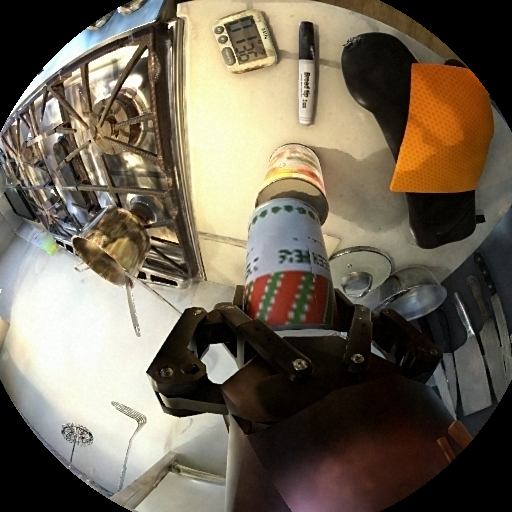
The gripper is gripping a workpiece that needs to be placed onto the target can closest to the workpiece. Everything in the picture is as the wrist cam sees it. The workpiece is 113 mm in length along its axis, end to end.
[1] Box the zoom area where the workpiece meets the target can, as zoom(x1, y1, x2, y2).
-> zoom(160, 100, 410, 350)
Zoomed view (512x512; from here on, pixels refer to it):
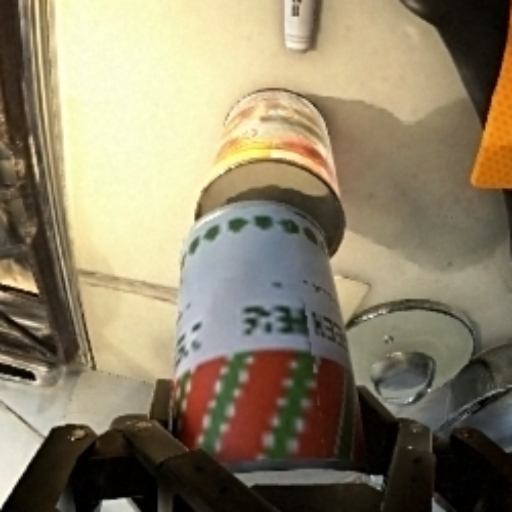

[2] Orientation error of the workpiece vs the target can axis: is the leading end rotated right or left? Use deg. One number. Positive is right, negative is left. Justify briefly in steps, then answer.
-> Leading end at (253, 258)
50 mm back along its center line: (260, 343)
If it were straight, that would be at (243, 337)
The difference has a component of 18.4 px right
At about 2.36 px/mm, that's 18.4 / 2.36 = 7.8 mm
Its back end leans asin(7.8 / 50) = 9° that way, so its leading end points left
Final answer: -9

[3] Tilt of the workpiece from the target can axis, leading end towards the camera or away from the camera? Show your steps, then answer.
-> If it were straight, the workpiece would be seen about 42° from end-on
It's seen about 47° from end-on
Its back end leans 47 - 42 = 5° away from the camera, so its leading end points towards the camera
Final answer: Towards

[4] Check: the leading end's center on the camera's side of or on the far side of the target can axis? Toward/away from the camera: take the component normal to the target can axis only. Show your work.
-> Leading end at (253, 258), target can at (269, 227)
Gap along the axis ≈ 8.1 mm
Pushed straight on, it lands at (255, 248)
Its miss has a component of 22.5 px away from the camera
Scale that way ≈ 1.54 px/mm
Offset = 22.5 / 1.54 = 14.6 mm
Final answer: Far side
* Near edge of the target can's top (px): (276, 159)
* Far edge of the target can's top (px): (262, 281)
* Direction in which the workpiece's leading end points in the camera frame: [0.03, -0.82, 0.57]
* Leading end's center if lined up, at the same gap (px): (268, 237)
